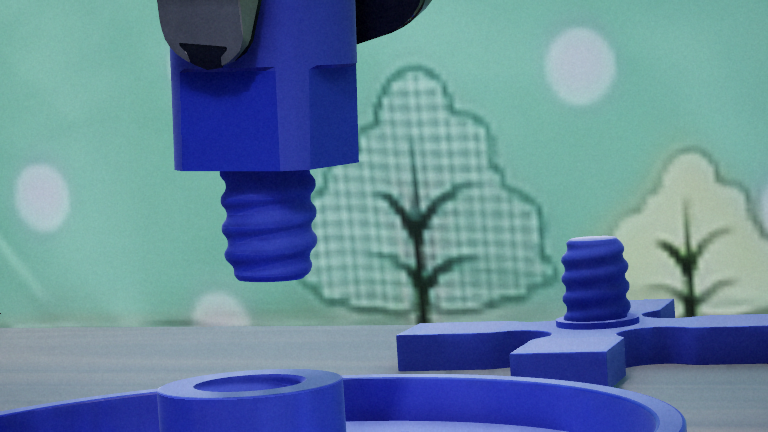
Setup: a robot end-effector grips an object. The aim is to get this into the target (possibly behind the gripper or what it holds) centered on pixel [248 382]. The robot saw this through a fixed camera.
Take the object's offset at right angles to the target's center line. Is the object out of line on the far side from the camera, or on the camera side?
On the camera side, 2.8 mm.

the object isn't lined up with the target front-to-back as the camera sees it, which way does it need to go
back, away from the camera

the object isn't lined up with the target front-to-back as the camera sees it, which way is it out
forward, toward the camera

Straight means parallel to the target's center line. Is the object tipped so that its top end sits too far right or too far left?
right

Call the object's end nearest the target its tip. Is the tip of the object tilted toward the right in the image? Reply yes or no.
no

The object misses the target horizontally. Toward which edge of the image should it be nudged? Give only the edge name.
left
